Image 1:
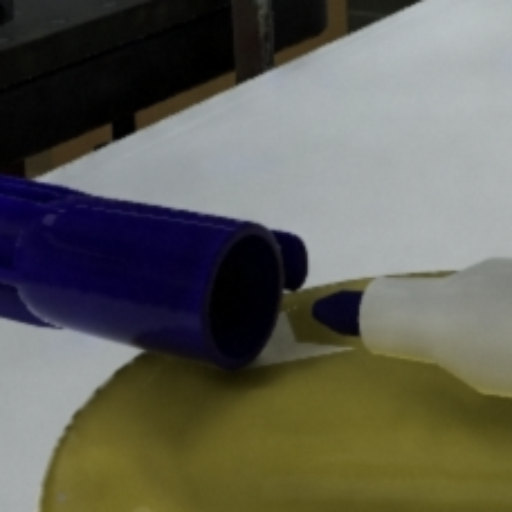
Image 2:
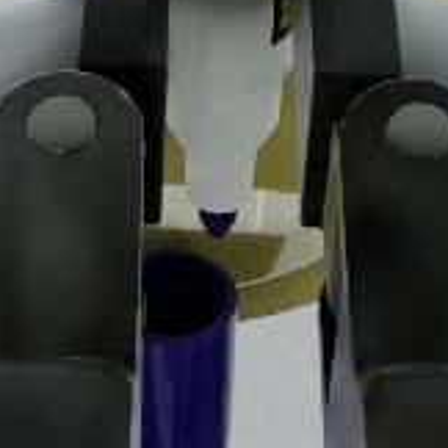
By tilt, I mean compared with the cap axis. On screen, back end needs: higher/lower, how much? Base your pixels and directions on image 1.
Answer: Lower, 6°
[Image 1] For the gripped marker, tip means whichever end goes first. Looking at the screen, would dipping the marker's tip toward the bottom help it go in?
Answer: No
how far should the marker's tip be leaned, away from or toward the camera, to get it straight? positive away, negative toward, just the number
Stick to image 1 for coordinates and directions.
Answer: -3°
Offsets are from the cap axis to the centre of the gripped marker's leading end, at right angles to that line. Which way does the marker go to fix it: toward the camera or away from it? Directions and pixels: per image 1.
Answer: Away from the camera, 5.9 mm.
